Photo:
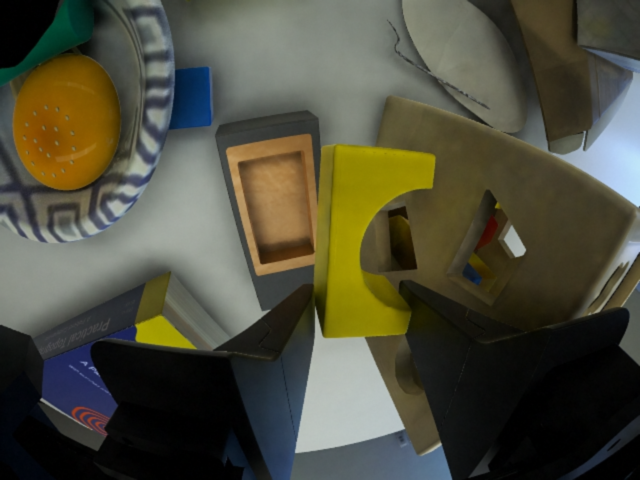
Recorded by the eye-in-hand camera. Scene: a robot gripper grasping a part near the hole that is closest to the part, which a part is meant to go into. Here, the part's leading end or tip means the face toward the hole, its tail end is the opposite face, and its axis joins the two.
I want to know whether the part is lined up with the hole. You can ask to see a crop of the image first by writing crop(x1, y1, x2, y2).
crop(150, 20, 500, 370)
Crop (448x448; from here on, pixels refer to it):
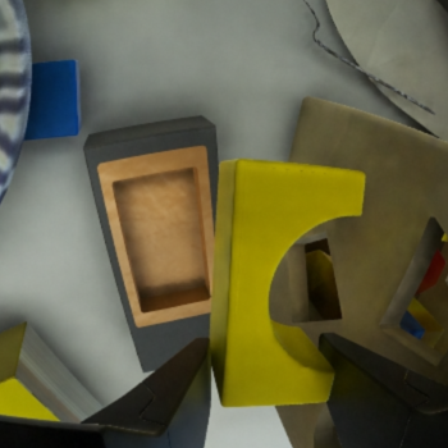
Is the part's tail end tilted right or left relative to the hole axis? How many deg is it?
left, 1°
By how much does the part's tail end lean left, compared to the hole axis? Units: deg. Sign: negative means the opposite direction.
1
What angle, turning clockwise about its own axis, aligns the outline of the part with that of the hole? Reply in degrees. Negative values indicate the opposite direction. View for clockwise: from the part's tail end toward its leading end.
-11
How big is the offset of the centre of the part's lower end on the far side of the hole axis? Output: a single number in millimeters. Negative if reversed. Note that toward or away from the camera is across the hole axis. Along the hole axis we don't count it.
-5.5
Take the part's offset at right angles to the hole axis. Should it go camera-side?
No.
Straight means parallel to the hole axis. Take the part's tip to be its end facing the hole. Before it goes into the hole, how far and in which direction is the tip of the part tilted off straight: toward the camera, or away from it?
18° away from the camera
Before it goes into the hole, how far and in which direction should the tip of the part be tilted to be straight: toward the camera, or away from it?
18° toward the camera
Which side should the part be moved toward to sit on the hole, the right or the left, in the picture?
left
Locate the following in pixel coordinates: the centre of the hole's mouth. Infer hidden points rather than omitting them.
[166, 246]
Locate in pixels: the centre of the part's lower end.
[262, 265]
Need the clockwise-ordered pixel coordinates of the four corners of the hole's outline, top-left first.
[110, 181], [197, 166], [211, 299], [141, 313]
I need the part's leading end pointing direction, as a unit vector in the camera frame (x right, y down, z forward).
[-0.11, -0.31, 0.94]
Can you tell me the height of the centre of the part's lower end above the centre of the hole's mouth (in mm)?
44.4 mm
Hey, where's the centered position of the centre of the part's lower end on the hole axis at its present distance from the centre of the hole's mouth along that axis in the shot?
[184, 315]
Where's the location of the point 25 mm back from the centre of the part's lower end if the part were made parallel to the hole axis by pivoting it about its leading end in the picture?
[295, 317]
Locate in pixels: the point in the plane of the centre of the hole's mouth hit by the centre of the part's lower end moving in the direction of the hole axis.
[224, 208]
